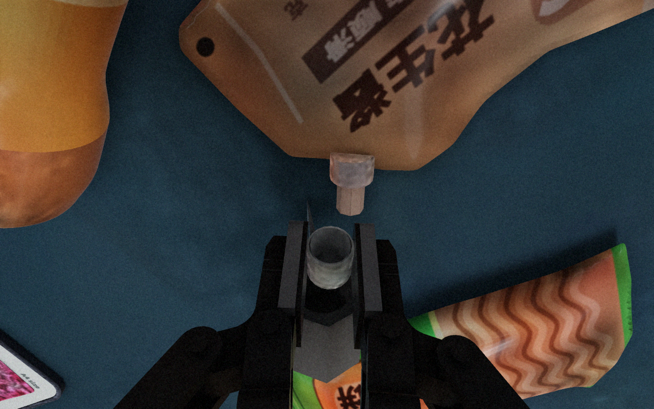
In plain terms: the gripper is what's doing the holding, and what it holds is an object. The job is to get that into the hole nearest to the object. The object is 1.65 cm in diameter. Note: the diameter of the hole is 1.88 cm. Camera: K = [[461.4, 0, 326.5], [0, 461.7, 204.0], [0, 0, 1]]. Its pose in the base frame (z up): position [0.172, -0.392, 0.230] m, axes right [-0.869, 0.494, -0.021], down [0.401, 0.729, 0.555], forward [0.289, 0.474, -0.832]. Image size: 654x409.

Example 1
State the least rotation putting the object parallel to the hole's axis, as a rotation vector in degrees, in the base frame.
[19, -11, 1]
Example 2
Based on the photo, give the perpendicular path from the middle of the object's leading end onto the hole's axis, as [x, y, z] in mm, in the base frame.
[1.7, -1.0, 4.7]
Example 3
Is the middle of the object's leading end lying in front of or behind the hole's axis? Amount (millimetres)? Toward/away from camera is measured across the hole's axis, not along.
behind, 4.7 mm
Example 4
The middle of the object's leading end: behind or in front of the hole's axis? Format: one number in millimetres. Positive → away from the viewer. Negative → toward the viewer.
4.7
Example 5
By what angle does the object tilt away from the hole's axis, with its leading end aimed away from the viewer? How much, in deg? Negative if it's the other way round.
22
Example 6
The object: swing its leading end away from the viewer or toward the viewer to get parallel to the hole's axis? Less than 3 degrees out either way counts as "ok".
toward
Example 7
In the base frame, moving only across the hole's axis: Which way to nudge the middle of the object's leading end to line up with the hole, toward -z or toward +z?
+z
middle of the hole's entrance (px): (323, 293)
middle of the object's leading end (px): (329, 270)
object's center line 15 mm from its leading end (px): (330, 251)
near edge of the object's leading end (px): (328, 290)
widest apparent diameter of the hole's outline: 51 px
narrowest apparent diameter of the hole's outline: 36 px
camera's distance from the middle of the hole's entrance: 17.5 cm
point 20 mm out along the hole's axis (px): (324, 252)
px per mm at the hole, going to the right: 2.7
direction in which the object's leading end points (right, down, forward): [-0.02, 0.56, 0.83]
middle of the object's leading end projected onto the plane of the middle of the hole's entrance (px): (328, 285)
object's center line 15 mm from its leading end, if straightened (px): (330, 238)
